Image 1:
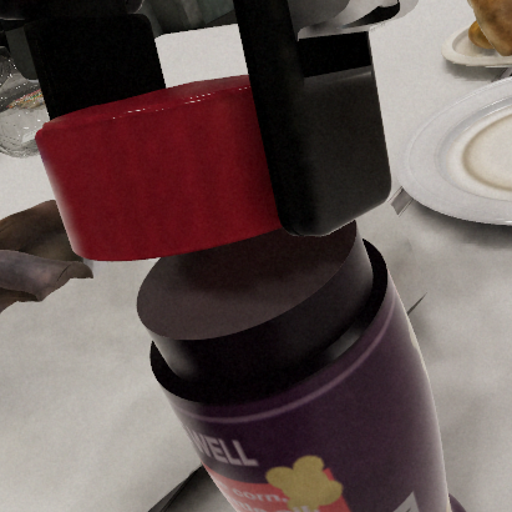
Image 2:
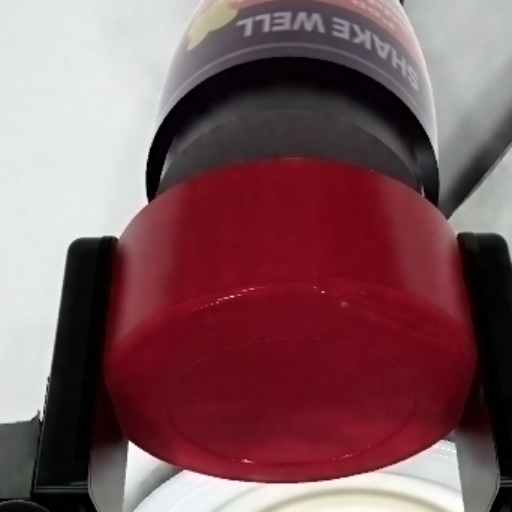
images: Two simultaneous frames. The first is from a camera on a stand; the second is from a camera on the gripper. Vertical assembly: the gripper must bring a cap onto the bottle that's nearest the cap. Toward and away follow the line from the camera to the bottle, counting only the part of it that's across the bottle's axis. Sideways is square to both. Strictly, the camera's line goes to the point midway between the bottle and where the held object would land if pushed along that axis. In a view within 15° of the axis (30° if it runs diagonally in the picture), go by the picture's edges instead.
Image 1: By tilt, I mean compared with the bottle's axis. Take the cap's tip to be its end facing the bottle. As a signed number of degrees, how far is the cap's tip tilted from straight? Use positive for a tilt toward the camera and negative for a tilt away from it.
+12°

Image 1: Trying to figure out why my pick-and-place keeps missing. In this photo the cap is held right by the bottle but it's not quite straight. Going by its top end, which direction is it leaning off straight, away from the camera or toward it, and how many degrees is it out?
Away from the camera, 12°

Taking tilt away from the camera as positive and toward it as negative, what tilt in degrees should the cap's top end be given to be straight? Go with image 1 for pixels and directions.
-12°

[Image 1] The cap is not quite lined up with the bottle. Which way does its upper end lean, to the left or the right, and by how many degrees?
To the right, 10°
